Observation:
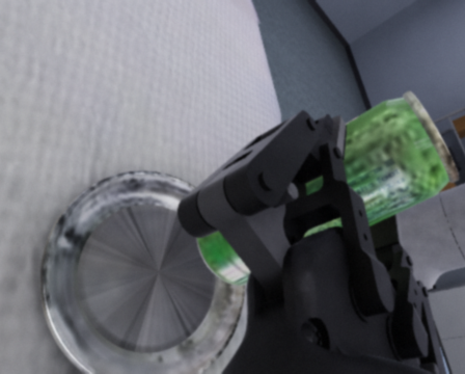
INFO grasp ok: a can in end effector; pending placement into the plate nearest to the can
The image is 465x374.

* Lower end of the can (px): (223, 246)
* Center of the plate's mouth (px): (171, 267)
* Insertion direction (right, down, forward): [-0.81, 0.36, 0.45]
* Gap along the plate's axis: 28 mm
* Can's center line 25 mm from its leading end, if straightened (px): (251, 235)
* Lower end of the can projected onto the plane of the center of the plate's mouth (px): (196, 257)
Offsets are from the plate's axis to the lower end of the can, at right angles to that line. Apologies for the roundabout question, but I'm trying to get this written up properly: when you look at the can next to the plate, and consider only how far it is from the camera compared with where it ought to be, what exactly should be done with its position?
Move it closer to the camera
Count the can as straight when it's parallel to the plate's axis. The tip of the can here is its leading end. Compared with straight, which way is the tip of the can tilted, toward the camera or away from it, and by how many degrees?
Toward the camera, 8.5°
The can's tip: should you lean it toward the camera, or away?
away
